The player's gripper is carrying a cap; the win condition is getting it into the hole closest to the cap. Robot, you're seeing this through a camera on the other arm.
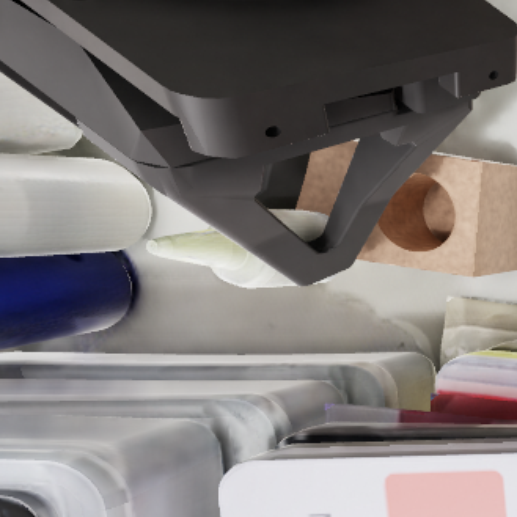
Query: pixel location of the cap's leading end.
[316, 247]
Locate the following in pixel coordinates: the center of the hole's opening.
[415, 212]
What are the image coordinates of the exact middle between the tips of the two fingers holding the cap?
[293, 252]
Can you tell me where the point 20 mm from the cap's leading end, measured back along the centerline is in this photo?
[242, 248]
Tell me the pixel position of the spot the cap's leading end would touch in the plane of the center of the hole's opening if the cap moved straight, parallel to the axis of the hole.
[378, 243]
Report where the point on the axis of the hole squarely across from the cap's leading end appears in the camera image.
[357, 212]
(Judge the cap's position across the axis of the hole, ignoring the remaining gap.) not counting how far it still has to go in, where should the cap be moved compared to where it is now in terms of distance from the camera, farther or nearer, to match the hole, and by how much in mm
nearer, 14.3 mm
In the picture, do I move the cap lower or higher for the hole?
Move it higher in the picture.
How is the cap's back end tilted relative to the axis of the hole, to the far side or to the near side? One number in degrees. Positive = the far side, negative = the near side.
+10
